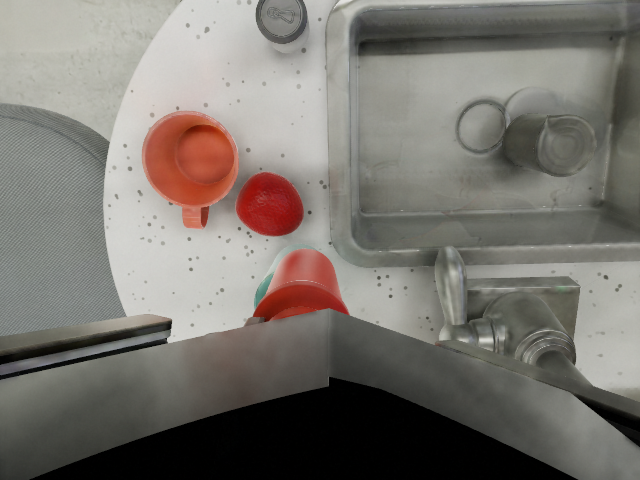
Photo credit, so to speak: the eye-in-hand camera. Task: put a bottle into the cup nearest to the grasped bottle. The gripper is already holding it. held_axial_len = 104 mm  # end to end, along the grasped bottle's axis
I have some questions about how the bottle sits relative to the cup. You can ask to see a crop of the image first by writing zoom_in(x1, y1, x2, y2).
zoom_in(160, 100, 450, 390)
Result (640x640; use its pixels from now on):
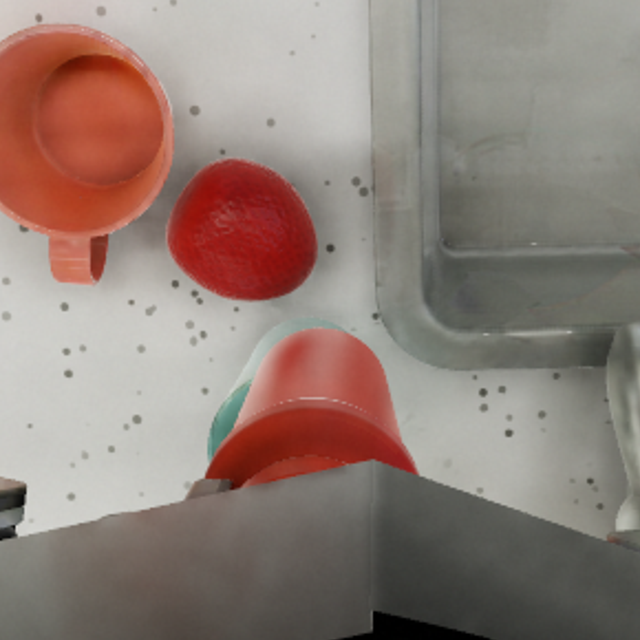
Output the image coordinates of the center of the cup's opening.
(296, 453)
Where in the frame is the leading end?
(321, 391)
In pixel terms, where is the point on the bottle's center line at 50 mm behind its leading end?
(315, 466)
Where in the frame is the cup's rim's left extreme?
(211, 443)
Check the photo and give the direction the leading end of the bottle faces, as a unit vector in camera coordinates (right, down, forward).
[-0.01, -0.20, 0.98]
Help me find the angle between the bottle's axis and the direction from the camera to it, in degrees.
16°
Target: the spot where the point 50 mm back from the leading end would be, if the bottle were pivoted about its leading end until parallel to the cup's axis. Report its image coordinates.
(311, 485)
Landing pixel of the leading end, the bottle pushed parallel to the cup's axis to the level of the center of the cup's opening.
(325, 349)
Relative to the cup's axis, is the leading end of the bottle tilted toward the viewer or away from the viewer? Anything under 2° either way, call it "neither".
away
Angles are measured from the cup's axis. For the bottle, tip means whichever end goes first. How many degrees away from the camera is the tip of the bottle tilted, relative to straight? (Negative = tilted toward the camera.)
4°
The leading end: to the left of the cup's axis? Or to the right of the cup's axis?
right
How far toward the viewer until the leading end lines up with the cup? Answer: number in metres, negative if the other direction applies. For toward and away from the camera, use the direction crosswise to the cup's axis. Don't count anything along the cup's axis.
-0.030
